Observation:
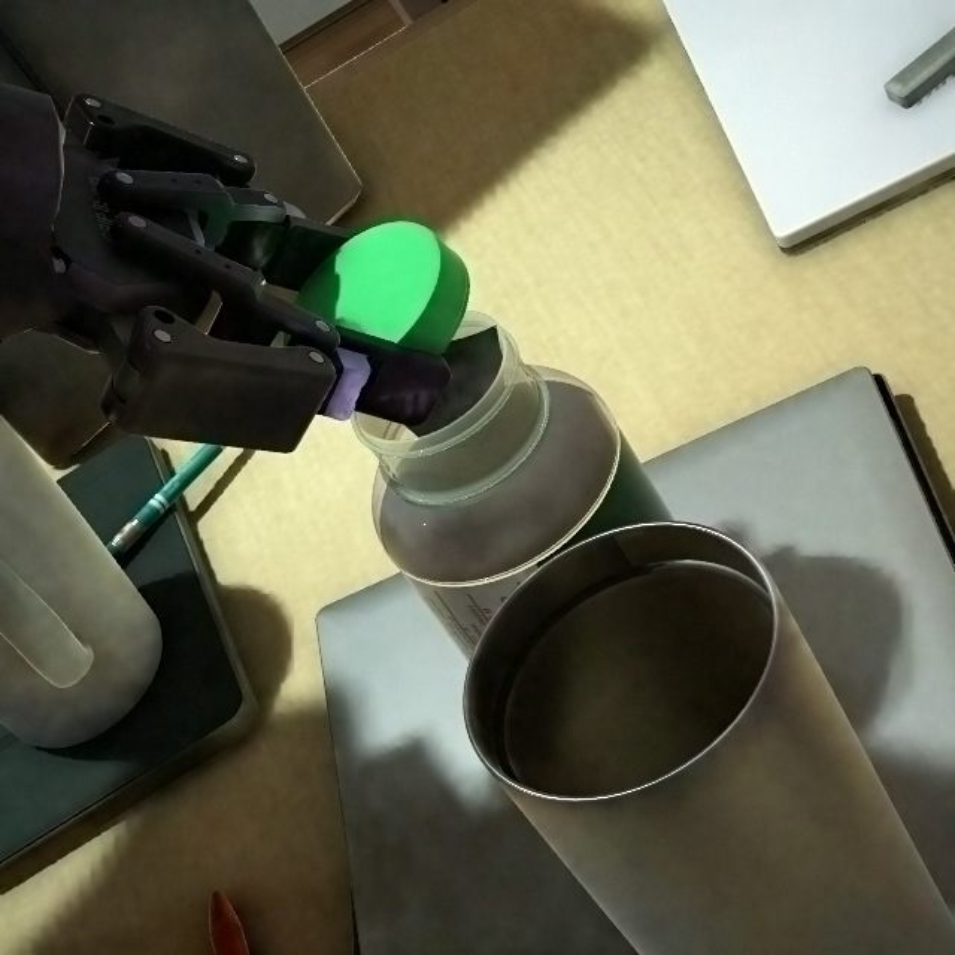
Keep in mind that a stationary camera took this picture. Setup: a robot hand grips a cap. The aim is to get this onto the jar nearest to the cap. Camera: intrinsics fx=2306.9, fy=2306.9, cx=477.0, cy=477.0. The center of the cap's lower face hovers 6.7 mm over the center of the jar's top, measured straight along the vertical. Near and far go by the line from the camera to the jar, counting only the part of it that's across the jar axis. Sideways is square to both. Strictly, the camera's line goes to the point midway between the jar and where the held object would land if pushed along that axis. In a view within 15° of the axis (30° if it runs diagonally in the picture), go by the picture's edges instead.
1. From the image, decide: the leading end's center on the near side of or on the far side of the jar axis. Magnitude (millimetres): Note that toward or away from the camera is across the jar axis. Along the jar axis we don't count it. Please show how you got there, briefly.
Leading end at x=386, y=325, jar at x=426, y=374
Gap along the axis ≈ 6.7 mm
Pushed straight on, it lands at x=397, y=340
Its miss has a component of 45.2 px to the far side
Scale that way ≈ 2.06 px/mm
Offset = 45.2 / 2.06 = 21.9 mm
Answer: far side, 21.9 mm
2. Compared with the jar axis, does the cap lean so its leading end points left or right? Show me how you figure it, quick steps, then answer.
Leading end at x=386, y=325
10 mm back along its center line: x=367, y=305
If it were straight, that would be at x=371, y=302
The difference has a component of 5.4 px left
At about 3.4 px/mm, that's 5.4 / 3.4 = 1.6 mm
Its back end leans asin(1.6 / 10) = 9° that way, so its leading end points right
Answer: right
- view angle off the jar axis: 52 degrees
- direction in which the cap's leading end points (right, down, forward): [0.55, 0.54, 0.64]
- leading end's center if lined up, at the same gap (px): x=416, y=359
